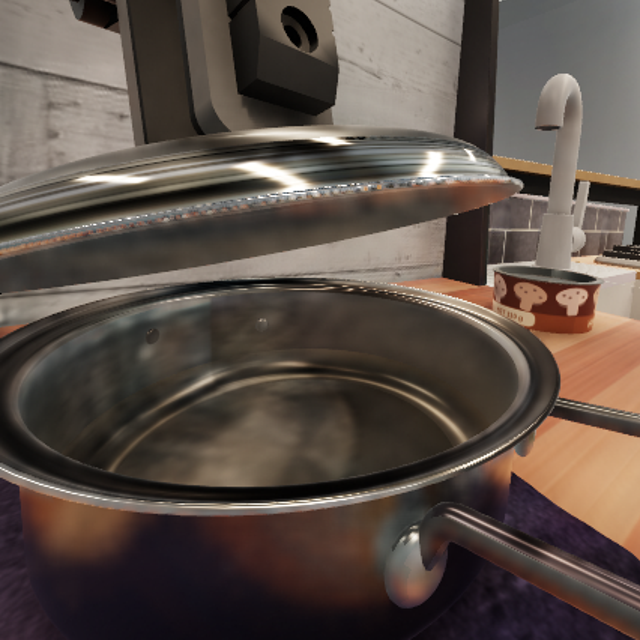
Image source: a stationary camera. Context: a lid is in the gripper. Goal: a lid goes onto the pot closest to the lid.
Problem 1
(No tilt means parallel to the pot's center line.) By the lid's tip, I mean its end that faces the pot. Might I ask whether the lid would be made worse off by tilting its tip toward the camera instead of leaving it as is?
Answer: Yes
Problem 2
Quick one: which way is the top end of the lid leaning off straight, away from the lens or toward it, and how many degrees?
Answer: Away from the lens, 10°
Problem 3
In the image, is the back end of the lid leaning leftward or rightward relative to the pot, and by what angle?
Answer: Leftward, 13°
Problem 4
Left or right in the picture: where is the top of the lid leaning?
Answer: Left
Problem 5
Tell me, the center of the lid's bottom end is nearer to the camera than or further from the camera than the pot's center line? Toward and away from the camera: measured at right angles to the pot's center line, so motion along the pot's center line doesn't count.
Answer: nearer
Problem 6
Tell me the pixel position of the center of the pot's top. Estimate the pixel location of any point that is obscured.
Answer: (304, 330)
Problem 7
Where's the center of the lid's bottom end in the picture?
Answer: (275, 244)
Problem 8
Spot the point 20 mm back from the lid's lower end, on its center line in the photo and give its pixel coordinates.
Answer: (254, 141)
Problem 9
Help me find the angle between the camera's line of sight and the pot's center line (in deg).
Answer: 71°
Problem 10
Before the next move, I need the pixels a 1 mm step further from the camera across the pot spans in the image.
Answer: 1.6
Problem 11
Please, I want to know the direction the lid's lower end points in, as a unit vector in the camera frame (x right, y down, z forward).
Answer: [0.19, 0.98, 0.02]
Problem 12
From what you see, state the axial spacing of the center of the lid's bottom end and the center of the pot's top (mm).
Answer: 18.4 mm
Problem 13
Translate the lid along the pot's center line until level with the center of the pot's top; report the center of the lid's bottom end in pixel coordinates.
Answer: (273, 336)
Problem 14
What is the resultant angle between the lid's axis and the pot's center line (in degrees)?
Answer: 16°
